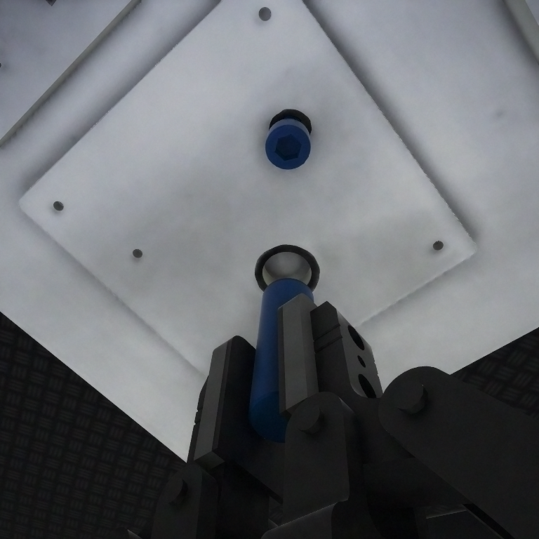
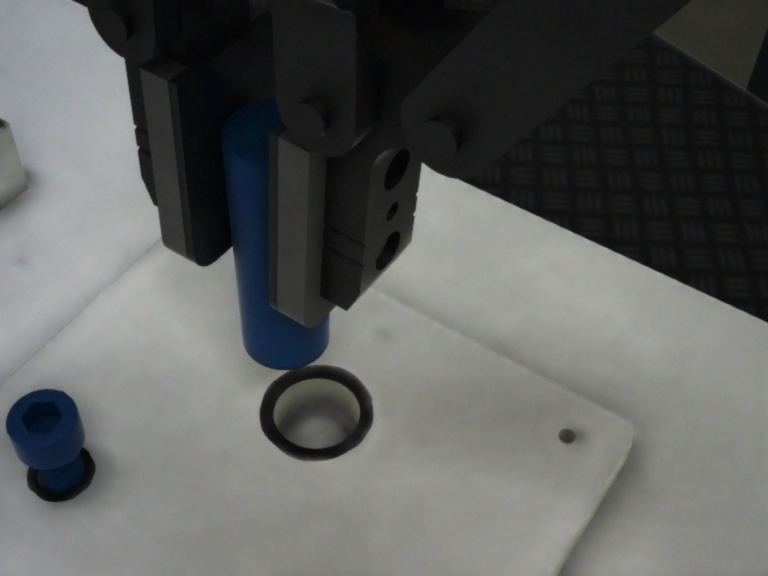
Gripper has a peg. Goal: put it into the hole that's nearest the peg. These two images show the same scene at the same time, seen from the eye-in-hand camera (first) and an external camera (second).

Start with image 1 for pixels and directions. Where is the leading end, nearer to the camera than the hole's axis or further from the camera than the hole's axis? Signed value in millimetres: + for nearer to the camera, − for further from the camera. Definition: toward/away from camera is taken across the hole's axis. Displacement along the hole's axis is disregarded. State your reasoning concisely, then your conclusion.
Image 1: leading end at [287, 299], hole at [286, 273]
Image 2: leading end at [286, 336], hole at [316, 411]
Let g be the gap along the axis, d the offset away from image 1's camera, and s the offset to the right in image 1
s ≈ 0.7 mm
In image 1 it looks 7.8 mm out along the axis: 0.49 g + 0.87 d = 7.8
In image 2 it looks -5.0 mm across the axis (right is positive): 0.98 d - 0.21 s = -5.0
Solving: g = 24.7 mm, d = -5.0 mm
Answer: 5.0

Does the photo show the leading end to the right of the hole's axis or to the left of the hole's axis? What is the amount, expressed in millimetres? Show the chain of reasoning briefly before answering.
Leading end at [287, 299], hole at [286, 273]
Gap along the axis ≈ 24.9 mm
Pushed straight in, it lands at [289, 261]
Its miss has a component of 1.9 px to the right
Scale that way ≈ 2.89 px/mm
Offset = 1.9 / 2.89 = 0.7 mm
Answer: 0.7 mm right

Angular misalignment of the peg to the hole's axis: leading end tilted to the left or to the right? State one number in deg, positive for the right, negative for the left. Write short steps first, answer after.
Leading end at [287, 299]
30 mm back along its center line: [285, 363]
If it were straight, that would be at [285, 362]
The difference has a component of 0.1 px to the left
At about 3.99 px/mm, that's 0.1 / 3.99 = 0.0 mm
Its tail end leans asin(0.0 / 30) = 0° that way
Answer: 0
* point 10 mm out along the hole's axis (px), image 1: [286, 288]
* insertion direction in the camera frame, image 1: [0.05, -0.48, 0.88]
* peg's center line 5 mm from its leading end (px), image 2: [285, 319]
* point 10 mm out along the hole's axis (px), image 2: [315, 382]
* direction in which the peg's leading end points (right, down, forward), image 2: [-0.03, 0.65, 0.76]
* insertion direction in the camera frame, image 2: [-0.03, 0.65, 0.76]
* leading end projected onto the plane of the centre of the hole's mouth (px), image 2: [291, 414]
